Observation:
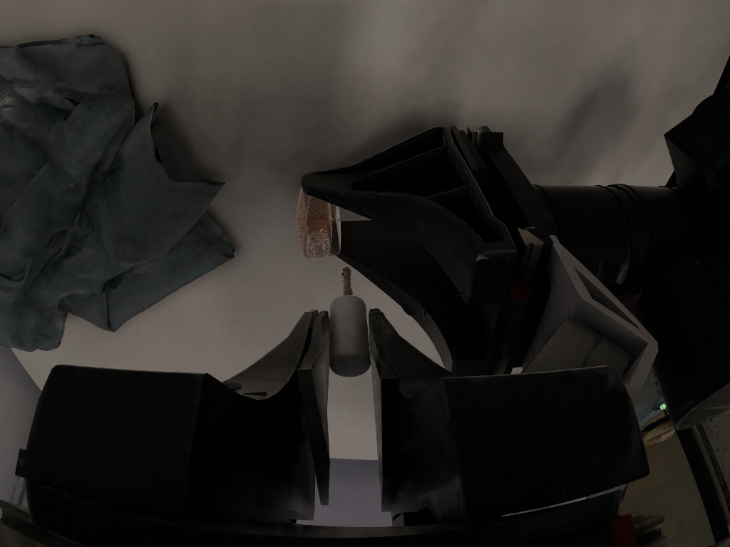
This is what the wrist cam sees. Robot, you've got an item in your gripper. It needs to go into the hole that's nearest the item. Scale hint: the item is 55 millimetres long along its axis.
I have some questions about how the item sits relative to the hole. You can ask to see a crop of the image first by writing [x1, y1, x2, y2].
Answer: [280, 240, 380, 340]
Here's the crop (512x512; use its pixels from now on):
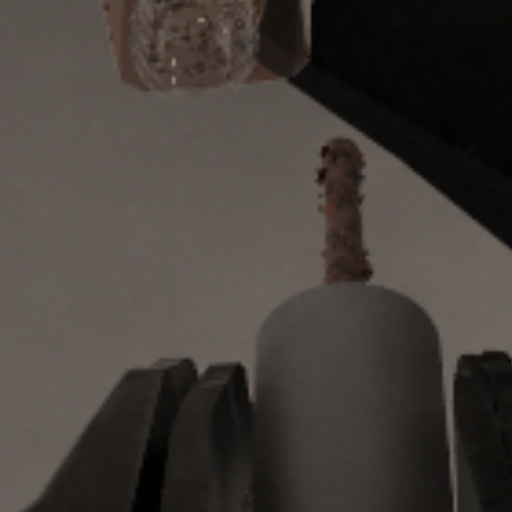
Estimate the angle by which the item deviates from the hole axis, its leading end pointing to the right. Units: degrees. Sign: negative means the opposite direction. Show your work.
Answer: Leading end at (339, 150)
30 mm back along its center line: (348, 397)
If it were straight, that would be at (342, 404)
The difference has a component of 5.3 px to the right
At about 12.9 px/mm, that's 5.3 / 12.9 = 0.4 mm
Its tail end leans asin(0.4 / 30) = 1° that way, so its leading end points to the left
=> -1
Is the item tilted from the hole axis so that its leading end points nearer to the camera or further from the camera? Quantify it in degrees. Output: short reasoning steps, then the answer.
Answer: Leading end at (339, 150)
30 mm back along its center line: (348, 397)
If it were straight, that would be at (342, 404)
The difference has a component of 7.2 px nearer to the camera
At about 8.54 px/mm, that's 7.2 / 8.54 = 0.8 mm
Its tail end leans asin(0.8 / 30) = 2° that way, so its leading end points further from the camera
=> Further, 2 degrees
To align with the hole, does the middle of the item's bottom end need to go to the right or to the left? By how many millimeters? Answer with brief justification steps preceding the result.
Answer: Leading end at (339, 150), hole at (192, 62)
Gap along the axis ≈ 8.0 mm
Pushed straight in, it lands at (339, 93)
Its miss has a component of 147.9 px to the right
Scale that way ≈ 10.92 px/mm
Offset = 147.9 / 10.92 = 13.5 mm
=> Left, 13.5 mm
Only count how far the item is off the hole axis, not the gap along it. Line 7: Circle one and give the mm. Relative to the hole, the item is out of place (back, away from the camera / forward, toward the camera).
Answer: Back, away from the camera, 3.0 mm
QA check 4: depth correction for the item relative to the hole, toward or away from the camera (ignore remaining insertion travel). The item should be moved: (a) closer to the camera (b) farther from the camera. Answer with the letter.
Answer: a
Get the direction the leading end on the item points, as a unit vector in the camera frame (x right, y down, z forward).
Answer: [-0.06, -0.64, 0.76]
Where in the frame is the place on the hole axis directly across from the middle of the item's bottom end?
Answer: (187, 118)
